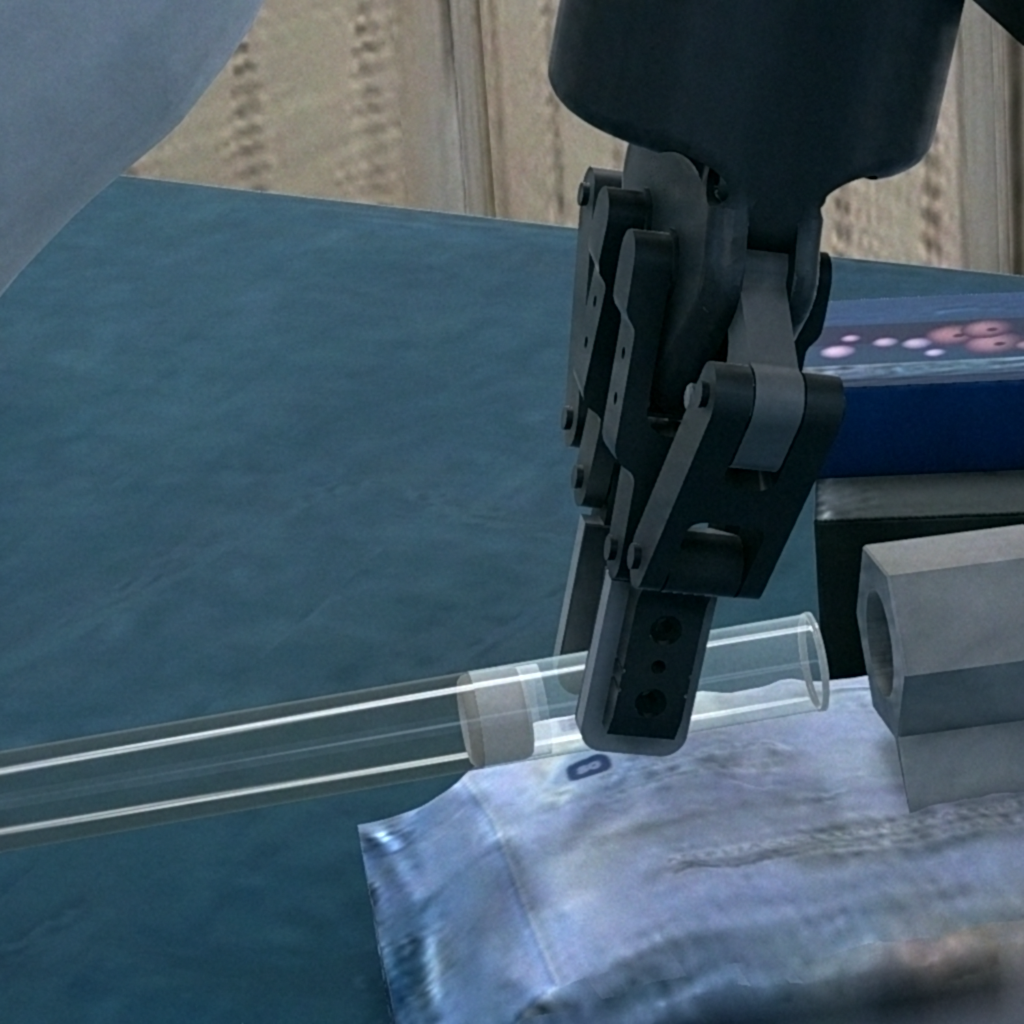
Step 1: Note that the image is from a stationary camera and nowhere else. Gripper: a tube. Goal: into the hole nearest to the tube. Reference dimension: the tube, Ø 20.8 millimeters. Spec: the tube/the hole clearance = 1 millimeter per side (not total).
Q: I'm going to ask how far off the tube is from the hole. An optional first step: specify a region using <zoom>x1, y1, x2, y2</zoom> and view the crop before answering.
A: <zoom>460, 420, 980, 940</zoom>
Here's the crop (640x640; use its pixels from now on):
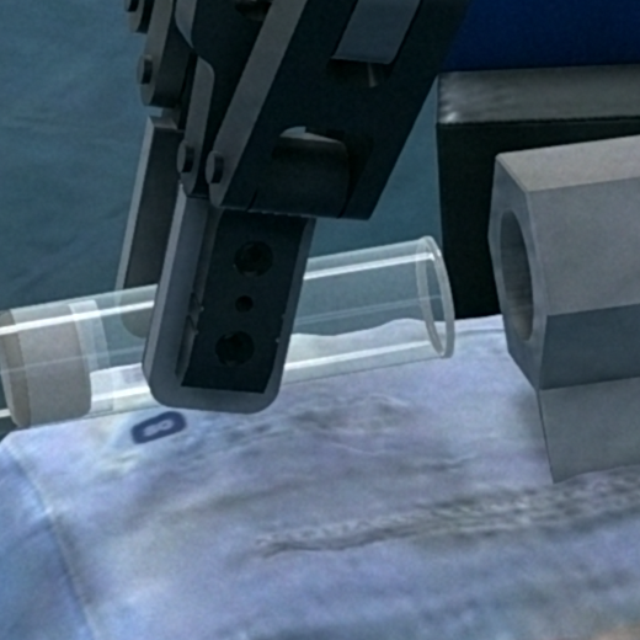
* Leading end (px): (440, 297)
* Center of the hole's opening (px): (516, 274)
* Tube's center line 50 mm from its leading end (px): (147, 347)
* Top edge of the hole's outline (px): (507, 207)
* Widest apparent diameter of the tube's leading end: 125 px
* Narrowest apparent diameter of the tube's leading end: 24 px
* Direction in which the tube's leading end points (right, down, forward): [0.98, -0.16, 0.11]
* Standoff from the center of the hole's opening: 13.3 mm
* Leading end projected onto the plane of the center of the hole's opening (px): (517, 286)
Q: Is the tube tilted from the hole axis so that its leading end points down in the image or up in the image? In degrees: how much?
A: Up, 2°
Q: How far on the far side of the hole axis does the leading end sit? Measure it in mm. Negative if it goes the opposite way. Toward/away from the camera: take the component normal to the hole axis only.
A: 0.7
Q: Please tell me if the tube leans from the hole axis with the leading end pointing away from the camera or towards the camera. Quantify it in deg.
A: 0°
